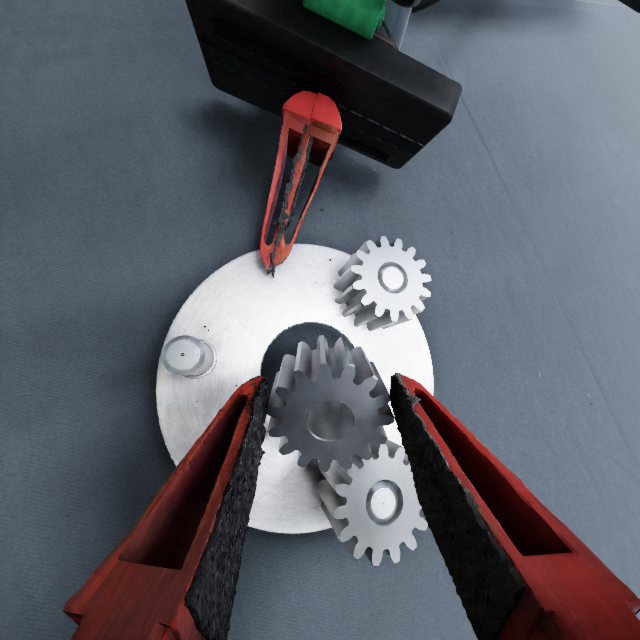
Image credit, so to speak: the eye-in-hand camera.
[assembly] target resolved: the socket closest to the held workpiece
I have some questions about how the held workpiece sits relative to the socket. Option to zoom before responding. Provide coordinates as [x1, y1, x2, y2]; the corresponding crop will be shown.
[210, 300, 410, 500]
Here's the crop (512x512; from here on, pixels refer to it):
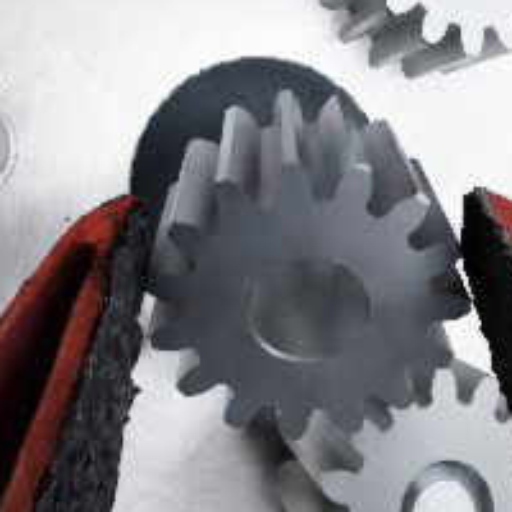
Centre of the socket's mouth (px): x=264, y=186
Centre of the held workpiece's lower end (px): x=298, y=211
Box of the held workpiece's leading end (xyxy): [170, 89, 427, 320]
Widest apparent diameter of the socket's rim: 269 px
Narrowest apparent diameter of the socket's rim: 253 px
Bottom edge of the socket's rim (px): x=263, y=327
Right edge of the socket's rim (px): x=387, y=187
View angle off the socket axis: 13°
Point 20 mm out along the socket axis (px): x=292, y=186
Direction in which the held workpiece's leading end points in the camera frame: [-0.03, -0.28, 0.96]
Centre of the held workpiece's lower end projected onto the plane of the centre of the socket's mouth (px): x=270, y=208
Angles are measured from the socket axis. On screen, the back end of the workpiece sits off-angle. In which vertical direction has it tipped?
Down
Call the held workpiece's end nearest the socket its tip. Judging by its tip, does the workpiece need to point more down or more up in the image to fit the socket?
down
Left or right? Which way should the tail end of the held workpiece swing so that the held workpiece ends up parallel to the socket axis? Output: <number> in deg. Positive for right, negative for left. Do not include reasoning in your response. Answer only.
12
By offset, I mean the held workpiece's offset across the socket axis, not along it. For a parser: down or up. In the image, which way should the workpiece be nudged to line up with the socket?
up
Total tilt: 30°
